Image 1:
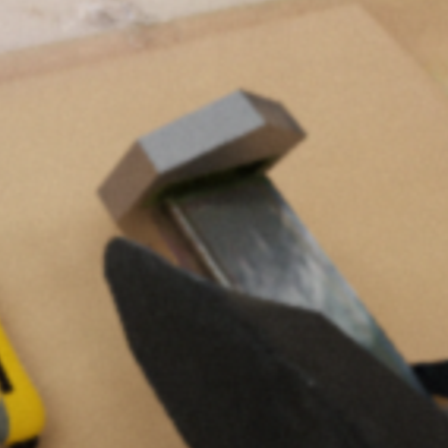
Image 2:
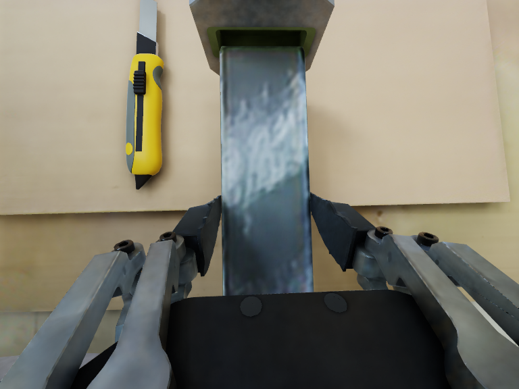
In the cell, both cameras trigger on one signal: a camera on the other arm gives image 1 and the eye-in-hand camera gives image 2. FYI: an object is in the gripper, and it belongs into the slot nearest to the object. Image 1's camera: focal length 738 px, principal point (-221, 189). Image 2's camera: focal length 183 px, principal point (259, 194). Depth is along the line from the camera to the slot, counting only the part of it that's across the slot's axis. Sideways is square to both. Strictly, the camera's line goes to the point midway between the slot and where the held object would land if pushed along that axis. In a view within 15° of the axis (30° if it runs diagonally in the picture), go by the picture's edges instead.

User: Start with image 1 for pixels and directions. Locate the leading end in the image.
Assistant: (205, 192)
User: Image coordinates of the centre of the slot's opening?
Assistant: (209, 182)
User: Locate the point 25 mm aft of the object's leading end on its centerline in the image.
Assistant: (234, 235)
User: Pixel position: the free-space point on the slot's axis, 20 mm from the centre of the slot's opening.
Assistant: (233, 216)
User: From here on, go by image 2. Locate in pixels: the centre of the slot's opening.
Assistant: (261, 43)
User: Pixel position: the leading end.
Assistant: (261, 54)
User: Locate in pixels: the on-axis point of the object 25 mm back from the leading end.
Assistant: (262, 87)
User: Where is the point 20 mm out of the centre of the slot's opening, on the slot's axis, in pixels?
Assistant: (261, 71)
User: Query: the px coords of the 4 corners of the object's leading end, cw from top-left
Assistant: (220, 44), (303, 44), (297, 63), (224, 63)
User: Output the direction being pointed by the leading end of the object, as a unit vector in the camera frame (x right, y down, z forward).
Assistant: [-0.02, -1.00, 0.05]
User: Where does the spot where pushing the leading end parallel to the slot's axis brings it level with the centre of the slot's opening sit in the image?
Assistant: (261, 52)
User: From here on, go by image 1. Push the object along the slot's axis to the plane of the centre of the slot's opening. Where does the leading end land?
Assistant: (202, 188)
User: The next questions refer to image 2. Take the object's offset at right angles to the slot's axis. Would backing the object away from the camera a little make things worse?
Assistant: Yes
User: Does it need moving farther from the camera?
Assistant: No.
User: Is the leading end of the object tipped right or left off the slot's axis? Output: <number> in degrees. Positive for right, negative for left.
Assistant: 0
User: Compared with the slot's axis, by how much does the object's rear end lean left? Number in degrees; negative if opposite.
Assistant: 0
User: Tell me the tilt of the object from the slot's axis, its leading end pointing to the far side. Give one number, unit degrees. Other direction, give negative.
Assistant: -1
